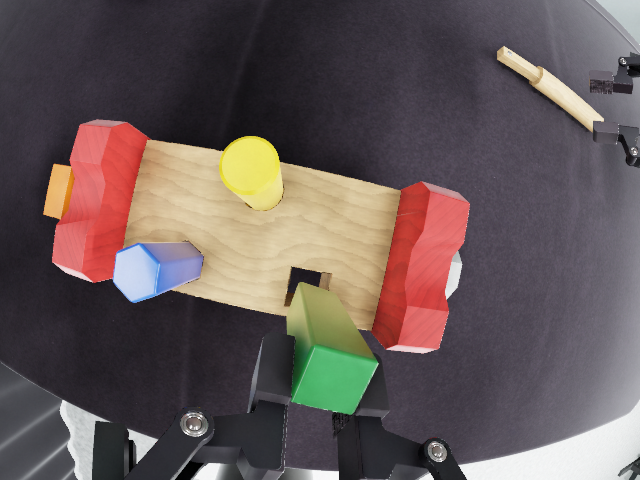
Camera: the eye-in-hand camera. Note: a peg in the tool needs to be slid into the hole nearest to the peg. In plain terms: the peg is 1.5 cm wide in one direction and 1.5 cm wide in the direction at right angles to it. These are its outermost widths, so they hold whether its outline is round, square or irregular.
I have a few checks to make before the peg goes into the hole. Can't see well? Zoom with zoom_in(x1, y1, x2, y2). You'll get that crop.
zoom_in(240, 220, 380, 360)
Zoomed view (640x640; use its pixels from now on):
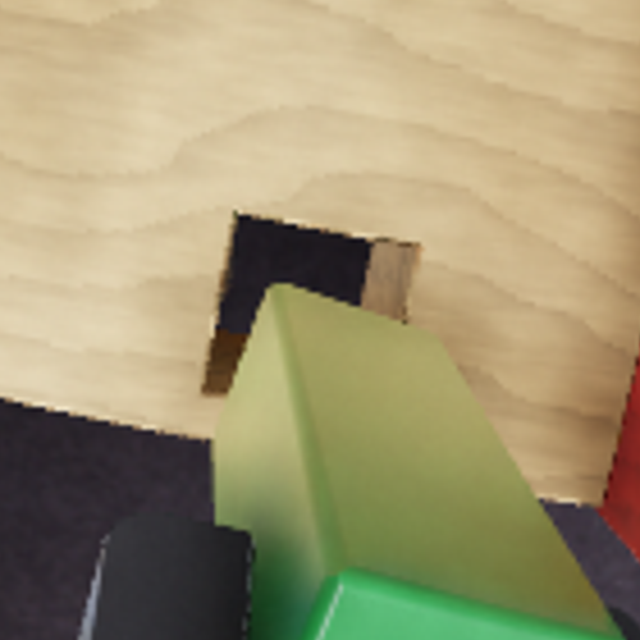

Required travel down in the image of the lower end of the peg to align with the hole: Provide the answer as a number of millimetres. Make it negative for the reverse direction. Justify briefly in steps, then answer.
Leading end at [326, 389], hole at [310, 320]
Gap along the axis ≈ 5.0 mm
Pushed straight in, it lands at [322, 376]
Its miss has a component of 56.1 px down in the image
Scale that way ≈ 11.6 px/mm
Offset = 56.1 / 11.6 = 4.8 mm
Answer: -4.8

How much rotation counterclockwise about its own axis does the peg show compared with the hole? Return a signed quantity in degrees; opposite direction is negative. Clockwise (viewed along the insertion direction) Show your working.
Across its leading end, its midline runs from [238, 360] to [412, 417]
Matched to the hole, that would run from [235, 373] to [416, 405]
So it's rolled about 8° clockwise
Answer: -8

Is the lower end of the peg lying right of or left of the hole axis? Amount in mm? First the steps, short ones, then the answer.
Leading end at [326, 389], hole at [310, 320]
Gap along the axis ≈ 5.0 mm
Pushed straight in, it lands at [322, 376]
Its miss has a component of 11.8 px right
Scale that way ≈ 11.87 px/mm
Offset = 11.8 / 11.87 = 1.0 mm
Answer: right, 1.0 mm

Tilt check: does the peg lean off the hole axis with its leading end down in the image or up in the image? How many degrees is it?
up, 5 degrees

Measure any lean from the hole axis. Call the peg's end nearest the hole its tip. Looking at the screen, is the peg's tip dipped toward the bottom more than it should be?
No

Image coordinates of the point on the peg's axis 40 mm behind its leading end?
[391, 613]

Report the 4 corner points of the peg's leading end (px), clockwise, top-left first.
[270, 275], [445, 333], [380, 497], [208, 443]

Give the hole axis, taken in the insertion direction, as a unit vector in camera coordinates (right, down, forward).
[-0.10, -0.01, 0.99]

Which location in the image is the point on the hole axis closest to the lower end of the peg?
[313, 331]

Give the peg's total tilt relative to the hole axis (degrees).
5 degrees
